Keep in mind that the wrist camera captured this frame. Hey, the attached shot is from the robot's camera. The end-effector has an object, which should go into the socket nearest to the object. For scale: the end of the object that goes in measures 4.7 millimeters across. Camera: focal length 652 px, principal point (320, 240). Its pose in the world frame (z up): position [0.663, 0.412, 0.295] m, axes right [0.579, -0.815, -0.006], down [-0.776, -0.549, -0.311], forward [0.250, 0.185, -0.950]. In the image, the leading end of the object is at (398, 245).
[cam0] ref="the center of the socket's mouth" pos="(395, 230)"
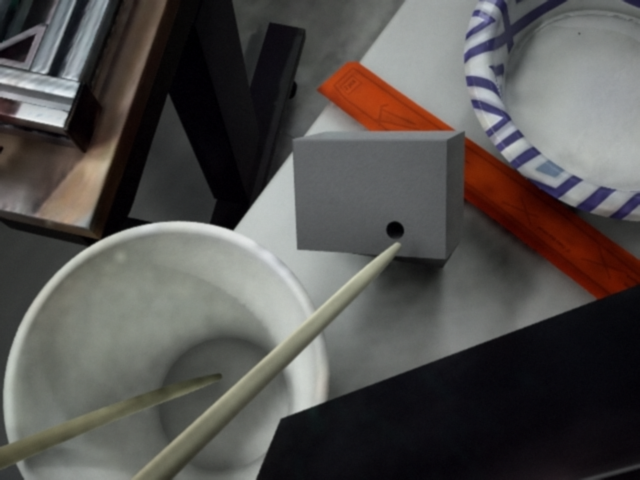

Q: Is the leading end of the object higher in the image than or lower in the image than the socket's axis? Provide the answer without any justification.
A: lower
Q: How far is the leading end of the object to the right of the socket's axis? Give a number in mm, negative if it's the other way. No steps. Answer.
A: 3.5
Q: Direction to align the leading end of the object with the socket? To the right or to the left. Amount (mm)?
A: left, 3.5 mm
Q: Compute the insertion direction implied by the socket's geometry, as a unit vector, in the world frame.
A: [0.61, 0.00, -0.79]
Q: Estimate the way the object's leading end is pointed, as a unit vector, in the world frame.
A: [0.71, -0.03, -0.70]
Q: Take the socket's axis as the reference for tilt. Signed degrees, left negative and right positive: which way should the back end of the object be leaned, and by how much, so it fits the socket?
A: +5°
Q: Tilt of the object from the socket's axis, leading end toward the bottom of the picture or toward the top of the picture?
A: up
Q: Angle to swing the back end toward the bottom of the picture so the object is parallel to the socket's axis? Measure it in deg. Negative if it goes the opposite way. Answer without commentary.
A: -5
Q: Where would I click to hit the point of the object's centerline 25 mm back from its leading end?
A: (371, 271)
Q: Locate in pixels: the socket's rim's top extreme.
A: (395, 221)
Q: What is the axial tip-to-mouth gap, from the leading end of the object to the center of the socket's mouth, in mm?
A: 8.6 mm
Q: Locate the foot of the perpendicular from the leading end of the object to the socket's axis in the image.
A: (388, 235)
